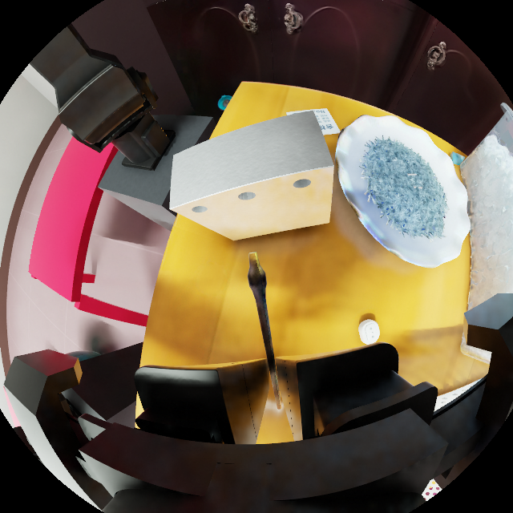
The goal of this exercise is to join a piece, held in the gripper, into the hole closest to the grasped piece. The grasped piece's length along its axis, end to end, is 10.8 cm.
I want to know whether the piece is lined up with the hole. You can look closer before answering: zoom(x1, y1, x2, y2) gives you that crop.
zoom(180, 170, 340, 330)
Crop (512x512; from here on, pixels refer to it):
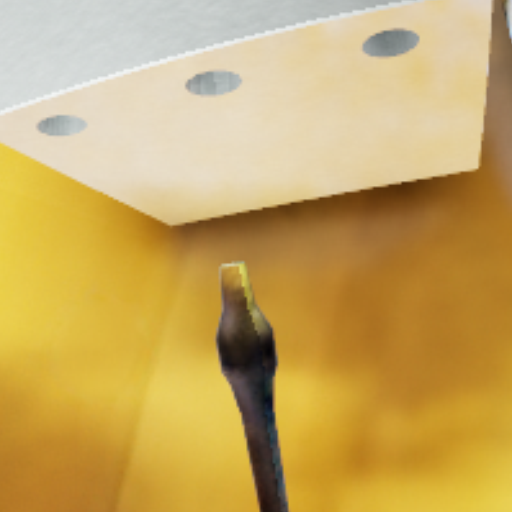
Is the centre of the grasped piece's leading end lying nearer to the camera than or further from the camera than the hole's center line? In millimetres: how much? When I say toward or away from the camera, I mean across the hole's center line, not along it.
2.1 mm nearer
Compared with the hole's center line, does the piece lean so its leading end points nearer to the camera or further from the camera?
nearer
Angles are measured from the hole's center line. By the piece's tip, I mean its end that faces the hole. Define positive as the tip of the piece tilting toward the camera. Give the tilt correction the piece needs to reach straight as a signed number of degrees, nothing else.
-17
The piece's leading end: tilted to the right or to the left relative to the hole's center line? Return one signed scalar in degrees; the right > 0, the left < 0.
-3
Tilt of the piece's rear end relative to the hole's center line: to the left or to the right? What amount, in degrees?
3° right
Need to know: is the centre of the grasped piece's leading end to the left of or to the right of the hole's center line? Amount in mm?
0.2 mm left
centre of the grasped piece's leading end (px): (232, 264)
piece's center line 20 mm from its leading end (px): (253, 390)
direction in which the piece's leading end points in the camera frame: [-0.16, -0.98, -0.13]
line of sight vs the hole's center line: 63°
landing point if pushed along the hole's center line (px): (212, 78)
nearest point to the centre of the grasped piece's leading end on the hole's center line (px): (233, 266)
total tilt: 18°
